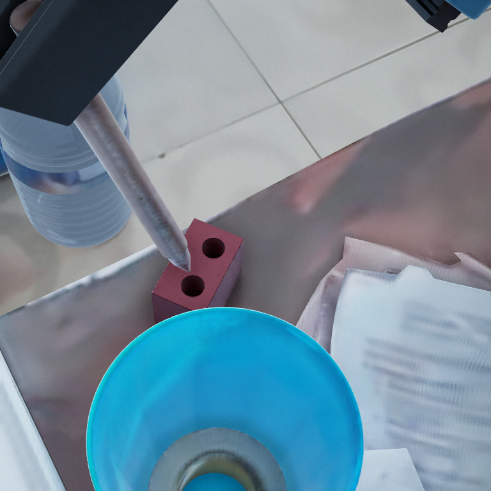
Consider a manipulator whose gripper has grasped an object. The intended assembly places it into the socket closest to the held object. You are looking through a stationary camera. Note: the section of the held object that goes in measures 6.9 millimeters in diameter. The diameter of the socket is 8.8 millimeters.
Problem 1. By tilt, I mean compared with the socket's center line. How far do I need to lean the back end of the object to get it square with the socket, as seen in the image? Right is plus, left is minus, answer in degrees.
14°
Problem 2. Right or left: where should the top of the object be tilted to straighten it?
right
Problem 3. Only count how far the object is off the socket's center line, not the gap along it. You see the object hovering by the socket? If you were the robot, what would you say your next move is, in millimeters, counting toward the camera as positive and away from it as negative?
+1.5 mm
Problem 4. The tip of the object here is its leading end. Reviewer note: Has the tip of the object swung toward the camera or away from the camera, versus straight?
The tip has swung 2° away from the camera.
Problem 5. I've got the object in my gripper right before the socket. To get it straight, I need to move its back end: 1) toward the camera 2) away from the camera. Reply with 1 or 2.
2
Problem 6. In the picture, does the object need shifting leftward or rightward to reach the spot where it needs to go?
It needs shifting rightward.
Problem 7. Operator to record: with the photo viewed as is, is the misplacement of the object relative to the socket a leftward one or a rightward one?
Leftward
